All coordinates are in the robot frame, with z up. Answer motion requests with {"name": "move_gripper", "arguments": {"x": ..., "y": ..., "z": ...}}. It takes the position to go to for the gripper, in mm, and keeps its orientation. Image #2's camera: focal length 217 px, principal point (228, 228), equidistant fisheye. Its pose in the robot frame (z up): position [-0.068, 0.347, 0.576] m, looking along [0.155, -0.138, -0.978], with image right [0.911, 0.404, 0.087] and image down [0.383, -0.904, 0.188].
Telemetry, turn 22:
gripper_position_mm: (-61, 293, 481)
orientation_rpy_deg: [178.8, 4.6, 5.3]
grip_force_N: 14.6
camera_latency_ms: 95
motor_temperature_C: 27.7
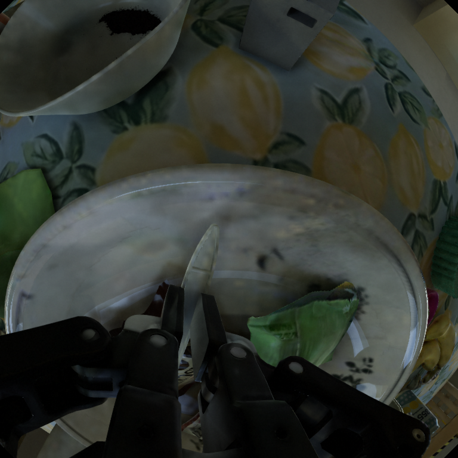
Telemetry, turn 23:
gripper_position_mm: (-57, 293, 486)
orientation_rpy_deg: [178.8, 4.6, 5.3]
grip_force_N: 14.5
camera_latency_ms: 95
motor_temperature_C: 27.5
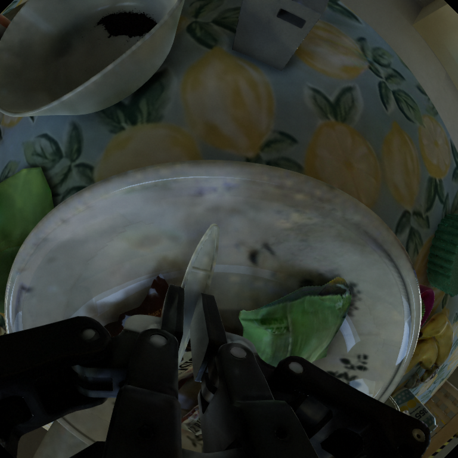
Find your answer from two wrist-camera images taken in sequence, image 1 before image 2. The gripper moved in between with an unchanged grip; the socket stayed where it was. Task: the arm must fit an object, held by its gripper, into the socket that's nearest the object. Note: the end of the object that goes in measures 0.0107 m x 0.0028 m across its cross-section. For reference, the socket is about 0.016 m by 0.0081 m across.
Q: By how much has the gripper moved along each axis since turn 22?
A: (4, 0, 5)

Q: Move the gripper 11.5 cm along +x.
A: {"name": "move_gripper", "arguments": {"x": 58, "y": 293, "z": 486}}
